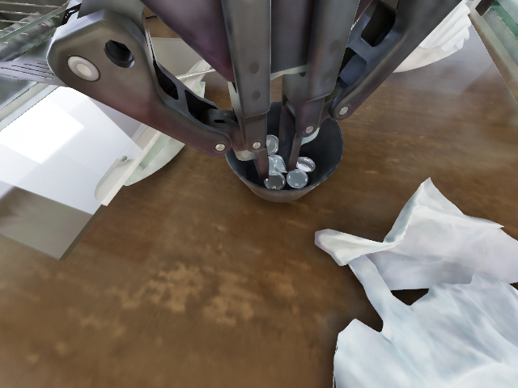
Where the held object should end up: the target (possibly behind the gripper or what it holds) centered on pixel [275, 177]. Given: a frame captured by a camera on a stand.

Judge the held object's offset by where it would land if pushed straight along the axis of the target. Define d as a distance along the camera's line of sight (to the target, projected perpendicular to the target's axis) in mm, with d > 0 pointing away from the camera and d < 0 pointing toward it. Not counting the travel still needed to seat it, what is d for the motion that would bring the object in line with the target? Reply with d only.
-2.2
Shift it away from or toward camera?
Toward
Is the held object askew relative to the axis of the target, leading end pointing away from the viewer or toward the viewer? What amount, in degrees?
Toward, 4°
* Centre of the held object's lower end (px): [274, 167]
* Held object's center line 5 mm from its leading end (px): [274, 163]
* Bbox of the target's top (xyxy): [268, 172, 281, 183]
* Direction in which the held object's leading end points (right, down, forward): [0.10, 0.50, 0.86]
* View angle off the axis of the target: 31°
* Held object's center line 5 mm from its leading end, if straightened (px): [274, 164]
